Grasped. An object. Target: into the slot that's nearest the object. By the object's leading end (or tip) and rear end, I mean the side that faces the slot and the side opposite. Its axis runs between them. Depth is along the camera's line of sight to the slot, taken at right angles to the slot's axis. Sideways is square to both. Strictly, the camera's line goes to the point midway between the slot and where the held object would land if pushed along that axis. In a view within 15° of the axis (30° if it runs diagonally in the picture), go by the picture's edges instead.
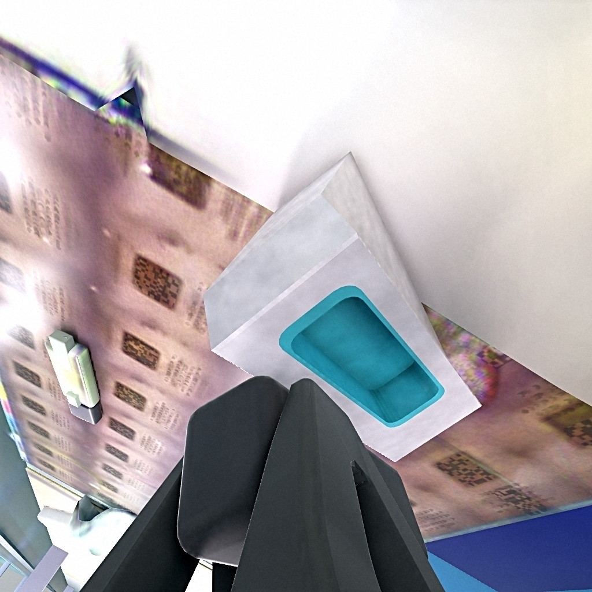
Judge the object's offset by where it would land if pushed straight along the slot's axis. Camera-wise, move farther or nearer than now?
Farther
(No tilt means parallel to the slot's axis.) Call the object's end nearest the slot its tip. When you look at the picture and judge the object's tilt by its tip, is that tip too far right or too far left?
The tip is too far right.
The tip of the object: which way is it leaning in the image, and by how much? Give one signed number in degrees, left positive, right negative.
-9°
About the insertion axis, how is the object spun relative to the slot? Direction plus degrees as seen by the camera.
CW 2°
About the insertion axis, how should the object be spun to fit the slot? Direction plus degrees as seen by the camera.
CCW 2°
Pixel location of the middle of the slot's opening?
(376, 372)
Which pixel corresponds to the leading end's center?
(310, 442)
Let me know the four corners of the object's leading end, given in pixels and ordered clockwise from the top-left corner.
(186, 407), (263, 363), (396, 466), (339, 489)
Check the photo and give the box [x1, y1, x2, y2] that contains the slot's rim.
[283, 290, 442, 425]
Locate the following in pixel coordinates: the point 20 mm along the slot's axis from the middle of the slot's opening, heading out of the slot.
(417, 438)
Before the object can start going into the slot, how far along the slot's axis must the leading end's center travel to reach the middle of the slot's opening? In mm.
15.0 mm
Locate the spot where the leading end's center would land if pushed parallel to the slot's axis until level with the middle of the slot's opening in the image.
(291, 387)
